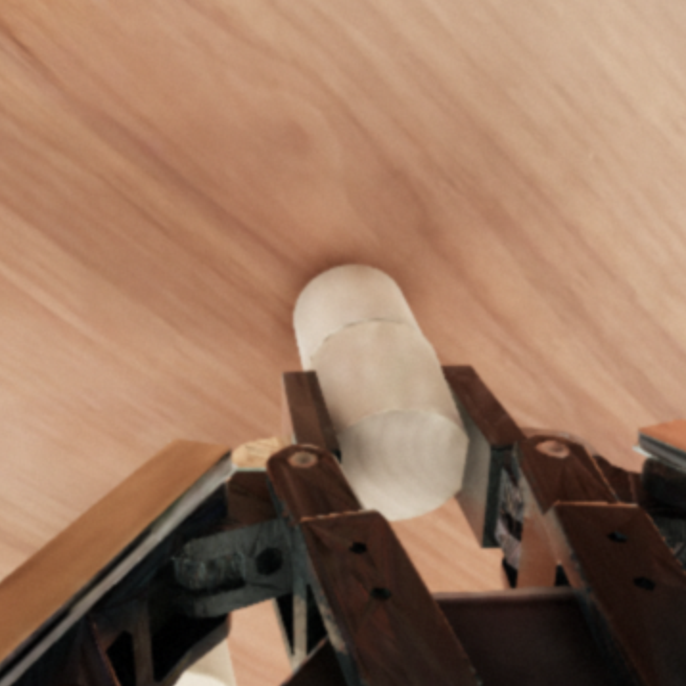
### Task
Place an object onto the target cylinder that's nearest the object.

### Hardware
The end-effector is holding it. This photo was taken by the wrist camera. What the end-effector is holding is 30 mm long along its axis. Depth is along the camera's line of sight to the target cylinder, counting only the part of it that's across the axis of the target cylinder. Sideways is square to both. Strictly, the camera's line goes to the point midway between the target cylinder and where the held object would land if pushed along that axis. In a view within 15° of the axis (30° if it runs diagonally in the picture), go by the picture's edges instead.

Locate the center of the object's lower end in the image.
(371, 375)
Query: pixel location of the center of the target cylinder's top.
(369, 374)
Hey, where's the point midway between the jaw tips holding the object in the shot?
(373, 408)
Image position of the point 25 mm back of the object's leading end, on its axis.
(393, 449)
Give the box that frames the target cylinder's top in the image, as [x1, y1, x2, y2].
[306, 318, 433, 426]
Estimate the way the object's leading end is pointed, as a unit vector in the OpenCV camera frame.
[-0.02, -0.56, 0.83]
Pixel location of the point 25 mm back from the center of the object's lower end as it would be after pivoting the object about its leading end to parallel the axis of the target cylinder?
(396, 443)
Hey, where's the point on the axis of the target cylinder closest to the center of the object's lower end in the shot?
(373, 384)
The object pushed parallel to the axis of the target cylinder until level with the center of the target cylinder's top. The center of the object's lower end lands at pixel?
(368, 364)
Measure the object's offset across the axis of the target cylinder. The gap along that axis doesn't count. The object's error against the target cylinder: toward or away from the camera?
Toward
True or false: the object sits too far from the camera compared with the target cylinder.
False
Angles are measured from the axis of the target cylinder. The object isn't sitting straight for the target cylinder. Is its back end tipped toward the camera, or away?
Away
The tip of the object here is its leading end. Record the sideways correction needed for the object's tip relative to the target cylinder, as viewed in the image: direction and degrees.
Left, 2.0°
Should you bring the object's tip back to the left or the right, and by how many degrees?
The left, 2.0°
